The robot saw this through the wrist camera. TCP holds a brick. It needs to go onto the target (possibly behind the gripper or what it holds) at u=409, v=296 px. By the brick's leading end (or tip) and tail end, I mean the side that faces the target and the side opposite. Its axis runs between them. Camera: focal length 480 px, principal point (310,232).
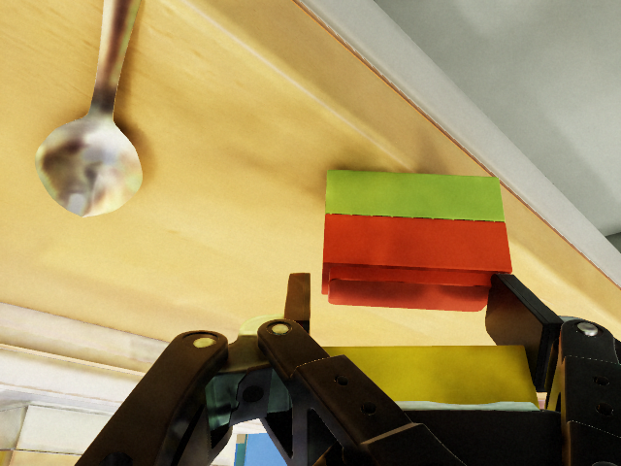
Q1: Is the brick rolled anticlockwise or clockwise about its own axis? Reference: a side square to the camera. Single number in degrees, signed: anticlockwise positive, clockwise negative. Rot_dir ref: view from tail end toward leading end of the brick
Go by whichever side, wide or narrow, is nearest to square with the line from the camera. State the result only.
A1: -12
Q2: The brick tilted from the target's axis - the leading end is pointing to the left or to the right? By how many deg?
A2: 4° left
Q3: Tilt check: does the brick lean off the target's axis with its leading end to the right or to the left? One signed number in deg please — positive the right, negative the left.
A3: -4
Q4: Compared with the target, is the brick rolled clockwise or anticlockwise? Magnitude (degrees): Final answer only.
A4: 1° clockwise
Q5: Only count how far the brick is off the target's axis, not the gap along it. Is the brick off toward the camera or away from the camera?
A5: toward the camera
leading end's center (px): (405,359)
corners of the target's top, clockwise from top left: (329,278), (505,287), (480,313), (326,304)
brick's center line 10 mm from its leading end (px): (408,392)
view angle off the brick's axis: 77°
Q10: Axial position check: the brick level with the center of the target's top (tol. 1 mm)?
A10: no
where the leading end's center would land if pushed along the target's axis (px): (402,284)
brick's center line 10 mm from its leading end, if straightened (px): (406,392)
